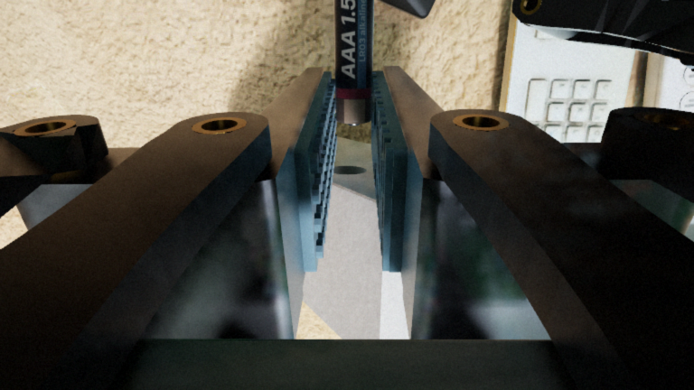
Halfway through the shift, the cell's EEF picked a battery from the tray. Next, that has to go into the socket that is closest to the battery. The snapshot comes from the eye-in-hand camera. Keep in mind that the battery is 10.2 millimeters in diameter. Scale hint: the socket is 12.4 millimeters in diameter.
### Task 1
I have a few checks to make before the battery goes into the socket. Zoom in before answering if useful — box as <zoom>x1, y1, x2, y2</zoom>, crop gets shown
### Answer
<zoom>240, 0, 510, 270</zoom>
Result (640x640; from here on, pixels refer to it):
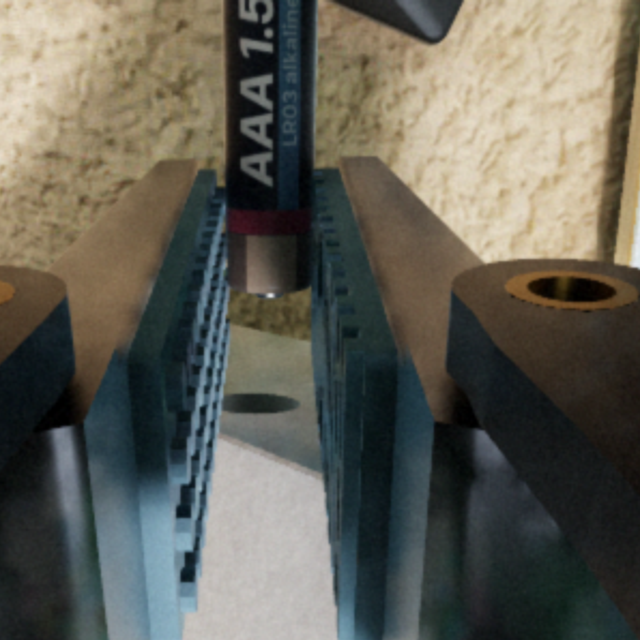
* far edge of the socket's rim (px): [254, 393]
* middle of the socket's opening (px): [253, 403]
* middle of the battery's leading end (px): [269, 296]
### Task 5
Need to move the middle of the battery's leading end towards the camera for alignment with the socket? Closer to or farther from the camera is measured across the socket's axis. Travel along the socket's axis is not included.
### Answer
no
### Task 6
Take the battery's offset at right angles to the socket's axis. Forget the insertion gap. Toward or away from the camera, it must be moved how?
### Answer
Away from the camera
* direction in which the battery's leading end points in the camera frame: [0.00, 0.93, 0.36]
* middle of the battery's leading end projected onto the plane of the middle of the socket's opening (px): [267, 416]
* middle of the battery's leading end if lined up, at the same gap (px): [254, 290]
